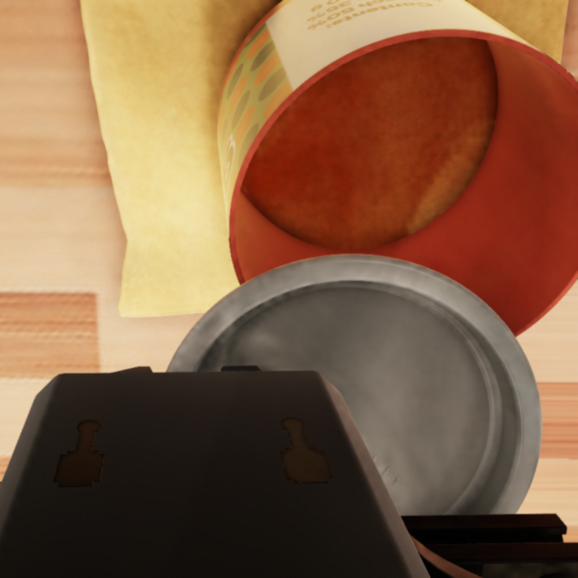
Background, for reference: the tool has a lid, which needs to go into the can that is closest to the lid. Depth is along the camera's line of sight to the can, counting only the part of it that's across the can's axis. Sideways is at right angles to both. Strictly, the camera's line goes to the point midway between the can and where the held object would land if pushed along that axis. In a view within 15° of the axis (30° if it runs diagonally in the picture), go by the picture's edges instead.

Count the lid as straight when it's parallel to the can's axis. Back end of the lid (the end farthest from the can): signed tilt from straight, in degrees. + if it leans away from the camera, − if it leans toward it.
-15°
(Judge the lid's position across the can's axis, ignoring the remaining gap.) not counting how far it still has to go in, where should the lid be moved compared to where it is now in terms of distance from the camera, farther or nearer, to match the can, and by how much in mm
nearer, 27.9 mm
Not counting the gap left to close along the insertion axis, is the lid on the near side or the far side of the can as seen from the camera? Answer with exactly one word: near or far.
far
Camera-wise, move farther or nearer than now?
Nearer
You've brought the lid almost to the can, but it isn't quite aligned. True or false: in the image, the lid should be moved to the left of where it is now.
False
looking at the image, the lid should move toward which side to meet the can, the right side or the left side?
the right side
